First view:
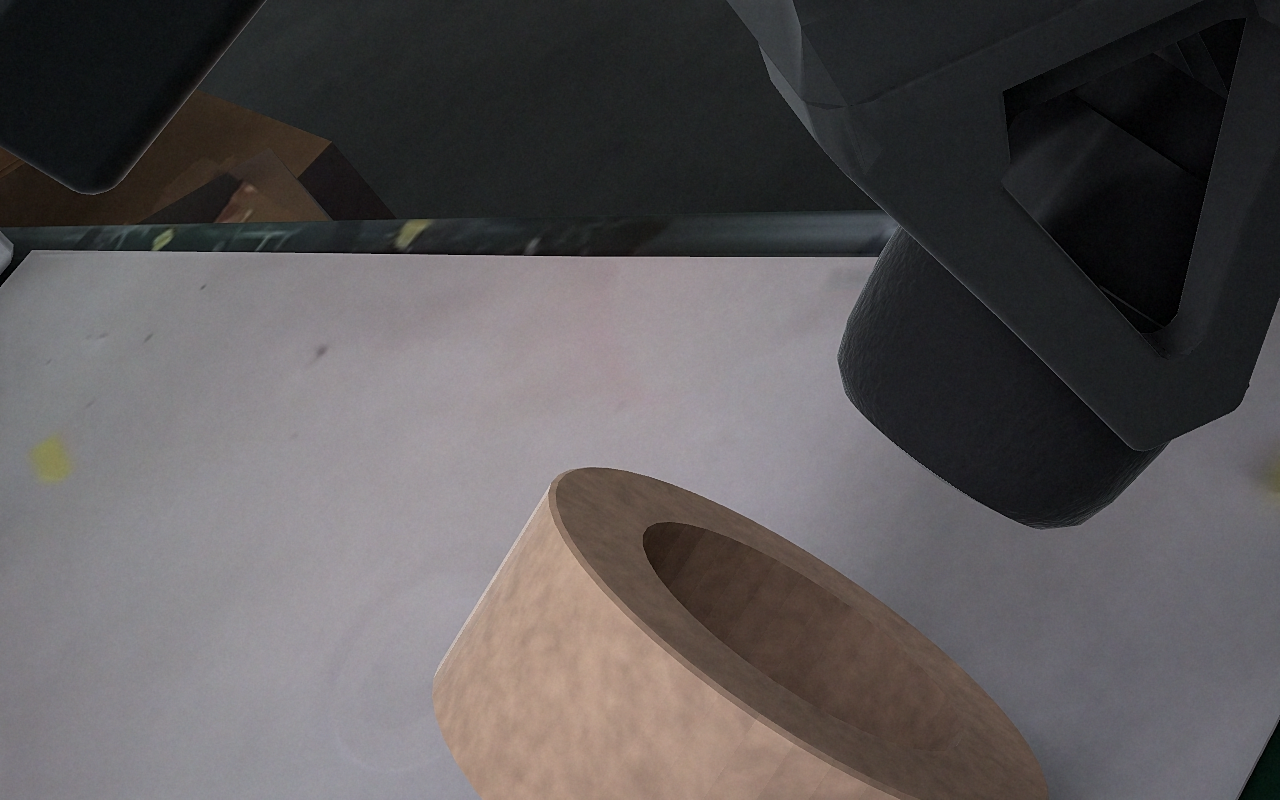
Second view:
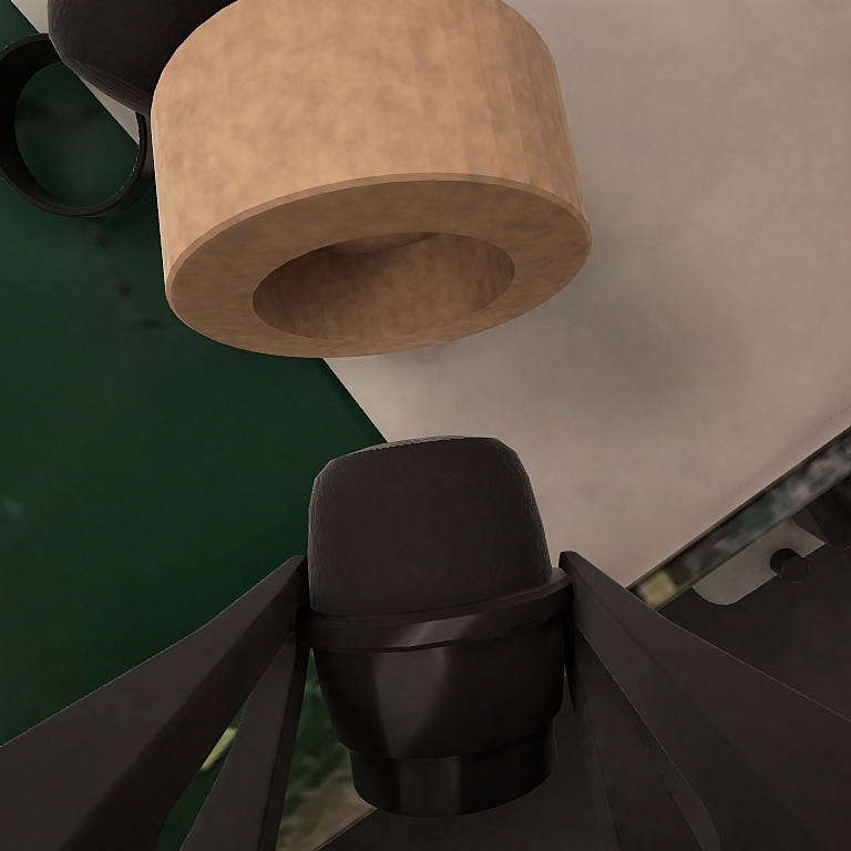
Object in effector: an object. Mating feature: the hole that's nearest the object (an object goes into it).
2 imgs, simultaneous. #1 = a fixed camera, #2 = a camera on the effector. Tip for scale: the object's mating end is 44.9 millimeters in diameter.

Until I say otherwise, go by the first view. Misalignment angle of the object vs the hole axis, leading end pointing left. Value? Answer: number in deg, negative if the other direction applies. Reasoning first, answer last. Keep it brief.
Leading end at (937, 466)
50 mm back along its center line: (1161, 153)
If it were straight, that would be at (1151, 146)
The difference has a component of 11.7 px right
At about 7.89 px/mm, that's 11.7 / 7.89 = 1.5 mm
Its rear end leans asin(1.5 / 50) = 2° that way, so its leading end points left
Answer: 2
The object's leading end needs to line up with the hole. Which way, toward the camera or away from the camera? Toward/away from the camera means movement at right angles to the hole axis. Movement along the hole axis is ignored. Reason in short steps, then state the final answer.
The first view: leading end at (937, 466), hole at (802, 631)
The second view: leading end at (412, 441), hole at (386, 297)
Let g be the gap along the axis, d the offset away from the first view's camera, and s the offset to the right in the first view
s ≈ 2.7 mm
In the first view it looks 28.3 mm out along the axis: 0.96 g + 0.28 d = 28.3
In the second view it looks 0.9 mm across the axis (right is positive): 0.8 d - 0.59 s = 0.9
Solving: g = 28.6 mm, d = 3.1 mm
Answer: Toward
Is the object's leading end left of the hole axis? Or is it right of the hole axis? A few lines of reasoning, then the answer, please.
Leading end at (937, 466), hole at (802, 631)
Gap along the axis ≈ 28.6 mm
Pushed straight in, it lands at (823, 637)
Its miss has a component of 20.2 px right
Scale that way ≈ 7.4 px/mm
Offset = 20.2 / 7.4 = 2.7 mm
Answer: Right
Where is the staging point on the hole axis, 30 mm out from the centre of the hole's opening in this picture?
(923, 449)
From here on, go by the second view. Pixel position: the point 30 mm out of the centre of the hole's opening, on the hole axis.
(408, 447)
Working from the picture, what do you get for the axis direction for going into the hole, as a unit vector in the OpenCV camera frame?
[-0.15, -0.98, 0.15]
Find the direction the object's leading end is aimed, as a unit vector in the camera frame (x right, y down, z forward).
[-0.13, -0.98, 0.13]
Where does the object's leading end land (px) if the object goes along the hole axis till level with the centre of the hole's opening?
(391, 304)
